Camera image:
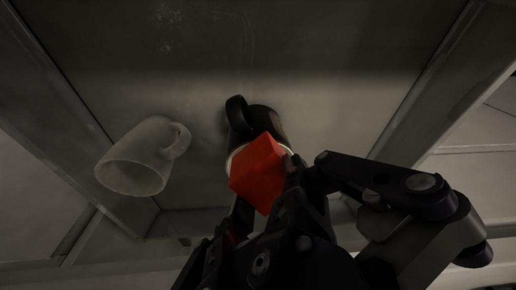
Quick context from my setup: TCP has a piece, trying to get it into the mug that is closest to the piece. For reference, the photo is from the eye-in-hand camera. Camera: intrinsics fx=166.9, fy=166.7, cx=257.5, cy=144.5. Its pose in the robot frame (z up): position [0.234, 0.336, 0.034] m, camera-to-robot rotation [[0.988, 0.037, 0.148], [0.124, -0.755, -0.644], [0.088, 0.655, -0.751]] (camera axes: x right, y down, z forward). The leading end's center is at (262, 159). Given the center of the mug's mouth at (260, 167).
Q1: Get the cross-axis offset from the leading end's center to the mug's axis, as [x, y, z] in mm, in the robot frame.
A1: [2.9, -28.7, 0.0]

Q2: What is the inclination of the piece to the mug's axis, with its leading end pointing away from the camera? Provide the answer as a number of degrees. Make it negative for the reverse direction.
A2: 16.1

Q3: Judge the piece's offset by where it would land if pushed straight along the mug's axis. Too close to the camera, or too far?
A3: Too close.

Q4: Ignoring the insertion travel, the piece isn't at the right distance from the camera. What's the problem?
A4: It's too close to the camera.

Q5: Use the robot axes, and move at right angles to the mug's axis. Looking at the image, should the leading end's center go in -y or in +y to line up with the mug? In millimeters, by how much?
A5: -y, 28.7 mm

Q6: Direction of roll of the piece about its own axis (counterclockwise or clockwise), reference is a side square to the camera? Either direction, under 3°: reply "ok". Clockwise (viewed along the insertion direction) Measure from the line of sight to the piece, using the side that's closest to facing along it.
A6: Counterclockwise

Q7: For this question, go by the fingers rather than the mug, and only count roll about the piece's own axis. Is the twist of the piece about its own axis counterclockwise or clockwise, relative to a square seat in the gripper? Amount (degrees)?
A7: Clockwise, 1.3°

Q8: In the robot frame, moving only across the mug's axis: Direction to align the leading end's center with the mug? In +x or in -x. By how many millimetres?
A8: +x, 2.9 mm

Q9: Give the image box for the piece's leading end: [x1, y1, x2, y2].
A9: [231, 129, 292, 184]

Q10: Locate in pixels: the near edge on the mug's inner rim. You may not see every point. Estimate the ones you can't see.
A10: (257, 142)

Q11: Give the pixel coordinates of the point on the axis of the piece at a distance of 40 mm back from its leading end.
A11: (268, 181)

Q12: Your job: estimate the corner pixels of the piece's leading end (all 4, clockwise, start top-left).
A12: (231, 157), (266, 129), (292, 160), (260, 184)

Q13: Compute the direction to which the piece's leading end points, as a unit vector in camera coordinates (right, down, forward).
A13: [-0.09, -0.42, 0.90]

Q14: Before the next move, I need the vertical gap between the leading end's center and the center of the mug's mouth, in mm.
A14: 12.7 mm

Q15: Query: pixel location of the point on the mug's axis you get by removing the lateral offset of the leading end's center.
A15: (261, 175)

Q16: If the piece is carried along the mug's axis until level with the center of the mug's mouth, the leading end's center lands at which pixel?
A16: (261, 151)
